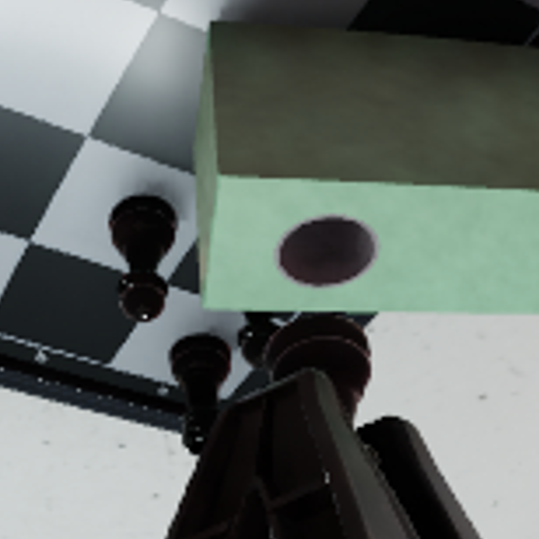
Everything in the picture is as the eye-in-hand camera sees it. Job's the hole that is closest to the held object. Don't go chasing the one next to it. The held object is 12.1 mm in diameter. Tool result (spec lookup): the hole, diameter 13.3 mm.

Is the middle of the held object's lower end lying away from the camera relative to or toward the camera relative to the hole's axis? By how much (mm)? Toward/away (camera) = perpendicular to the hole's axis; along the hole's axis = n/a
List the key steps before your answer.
Leading end at (316, 347), hole at (326, 252)
Gap along the axis ≈ 24.0 mm
Pushed straight in, it lands at (295, 206)
Its miss has a component of 50.8 px toward the camera
Scale that way ≈ 5.29 px/mm
Offset = 50.8 / 5.29 = 9.6 mm
So: Toward, 9.6 mm
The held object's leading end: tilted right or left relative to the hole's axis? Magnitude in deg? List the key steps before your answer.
Leading end at (316, 347)
10 mm back along its center line: (328, 416)
If it were straight, that would be at (327, 417)
The difference has a component of 2.2 px right
At about 9.11 px/mm, that's 2.2 / 9.11 = 0.2 mm
Its back end leans asin(0.2 / 10) = 1° that way, so its leading end points left
So: Left, 1°
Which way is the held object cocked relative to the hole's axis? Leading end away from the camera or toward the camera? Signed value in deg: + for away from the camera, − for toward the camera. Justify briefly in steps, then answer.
If it were straight, the held object would be seen about 51° from end-on
It's seen about 50° from end-on
Its back end leans 51 - 50 = 1° toward the camera, so its leading end points away from the camera
So: 1
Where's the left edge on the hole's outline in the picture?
(279, 260)
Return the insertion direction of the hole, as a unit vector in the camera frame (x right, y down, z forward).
[-0.16, -0.71, 0.68]
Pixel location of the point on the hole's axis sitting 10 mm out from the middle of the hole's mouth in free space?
(336, 307)
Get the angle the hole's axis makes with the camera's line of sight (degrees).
46°
